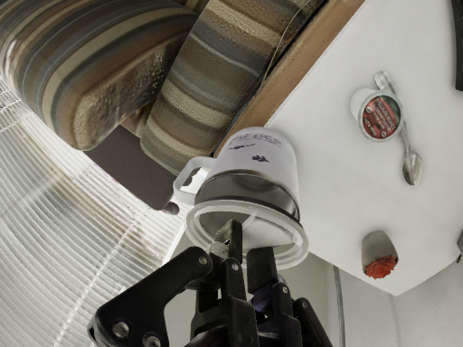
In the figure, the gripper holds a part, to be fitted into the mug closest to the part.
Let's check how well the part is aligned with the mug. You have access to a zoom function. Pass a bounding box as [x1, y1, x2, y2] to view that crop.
[130, 90, 370, 330]
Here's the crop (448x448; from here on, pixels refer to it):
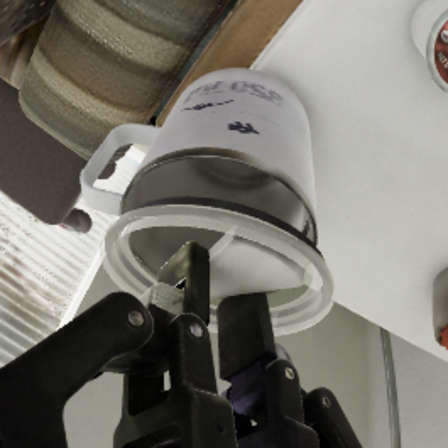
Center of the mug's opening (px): (214, 240)
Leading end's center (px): (218, 267)
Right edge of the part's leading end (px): (320, 290)
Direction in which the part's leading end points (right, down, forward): [0.27, -0.67, 0.69]
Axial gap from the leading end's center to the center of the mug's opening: 18.6 mm
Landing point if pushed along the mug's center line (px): (225, 234)
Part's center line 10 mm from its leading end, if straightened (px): (213, 287)
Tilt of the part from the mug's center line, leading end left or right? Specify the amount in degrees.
Right, 2°
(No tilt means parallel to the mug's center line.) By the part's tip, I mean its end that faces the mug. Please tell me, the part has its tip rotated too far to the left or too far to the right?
Too far to the right.
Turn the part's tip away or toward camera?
away
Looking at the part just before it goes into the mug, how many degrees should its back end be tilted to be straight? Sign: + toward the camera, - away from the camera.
+10°
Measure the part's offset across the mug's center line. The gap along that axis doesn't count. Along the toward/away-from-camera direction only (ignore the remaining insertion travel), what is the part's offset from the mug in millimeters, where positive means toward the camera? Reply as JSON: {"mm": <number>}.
{"mm": 5.4}
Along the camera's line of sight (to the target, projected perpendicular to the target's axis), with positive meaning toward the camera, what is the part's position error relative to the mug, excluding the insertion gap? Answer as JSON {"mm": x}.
{"mm": 5.4}
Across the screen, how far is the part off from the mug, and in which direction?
4.0 mm to the right
